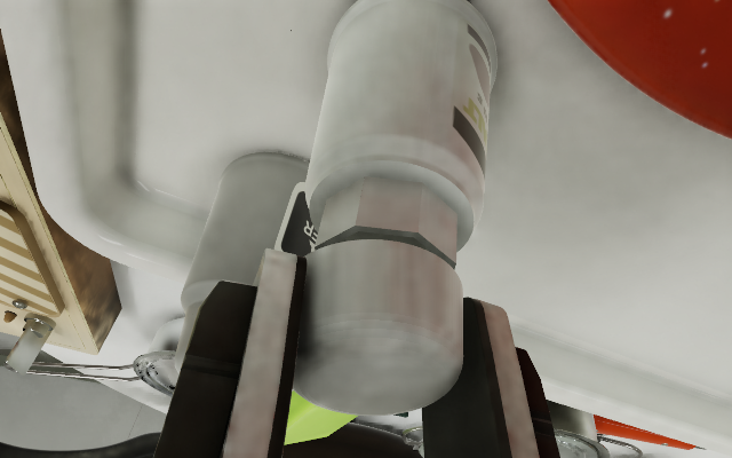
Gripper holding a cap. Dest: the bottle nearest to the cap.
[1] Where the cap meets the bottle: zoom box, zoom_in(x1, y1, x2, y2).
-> zoom_in(230, 140, 510, 420)
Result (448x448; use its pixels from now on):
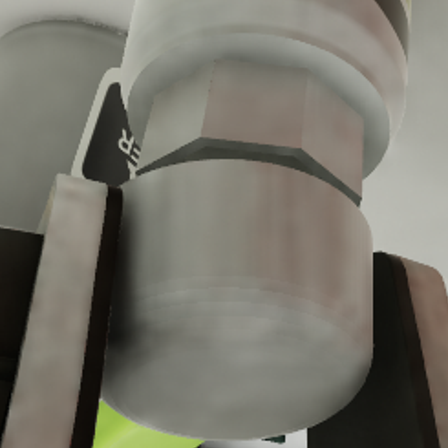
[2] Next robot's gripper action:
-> Swing the cap's rear end 7 degrees left and 5 degrees to the far side, pivoting on its leading end. Move the cap 1.4 mm right and 2.2 mm to the near side. Then slide it straight on.
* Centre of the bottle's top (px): (245, 210)
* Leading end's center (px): (226, 256)
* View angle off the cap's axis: 55 degrees
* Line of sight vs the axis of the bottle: 56 degrees
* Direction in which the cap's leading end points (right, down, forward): [0.01, -0.73, 0.69]
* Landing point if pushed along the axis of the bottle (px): (231, 219)
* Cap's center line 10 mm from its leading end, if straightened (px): (213, 340)
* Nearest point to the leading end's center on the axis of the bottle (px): (240, 247)
